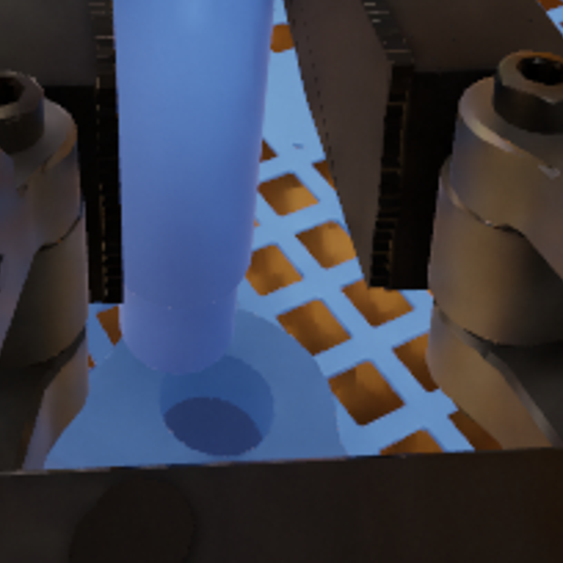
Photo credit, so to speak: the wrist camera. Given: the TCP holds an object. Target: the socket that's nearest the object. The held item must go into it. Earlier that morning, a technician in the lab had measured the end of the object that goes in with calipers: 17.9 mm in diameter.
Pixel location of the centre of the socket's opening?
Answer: (216, 401)

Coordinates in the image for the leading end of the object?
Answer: (177, 325)

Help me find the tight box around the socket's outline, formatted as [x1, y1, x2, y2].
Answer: [158, 352, 274, 456]

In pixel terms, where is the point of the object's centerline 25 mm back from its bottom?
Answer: (179, 224)

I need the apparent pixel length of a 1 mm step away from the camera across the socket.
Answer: 5.4

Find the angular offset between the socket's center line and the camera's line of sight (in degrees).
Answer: 35

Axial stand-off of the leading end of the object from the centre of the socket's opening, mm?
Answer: 15 mm

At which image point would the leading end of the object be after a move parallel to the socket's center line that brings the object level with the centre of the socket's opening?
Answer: (170, 383)

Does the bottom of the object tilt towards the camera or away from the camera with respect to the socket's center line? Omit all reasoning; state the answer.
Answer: away

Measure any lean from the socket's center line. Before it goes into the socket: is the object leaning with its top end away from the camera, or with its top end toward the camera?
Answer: toward

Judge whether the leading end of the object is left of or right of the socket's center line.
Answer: left

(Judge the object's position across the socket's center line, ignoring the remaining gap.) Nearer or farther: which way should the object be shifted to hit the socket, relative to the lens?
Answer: Nearer

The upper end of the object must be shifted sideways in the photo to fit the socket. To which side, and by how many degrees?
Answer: Right, 3°

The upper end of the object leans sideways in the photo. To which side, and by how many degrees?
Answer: Left, 3°
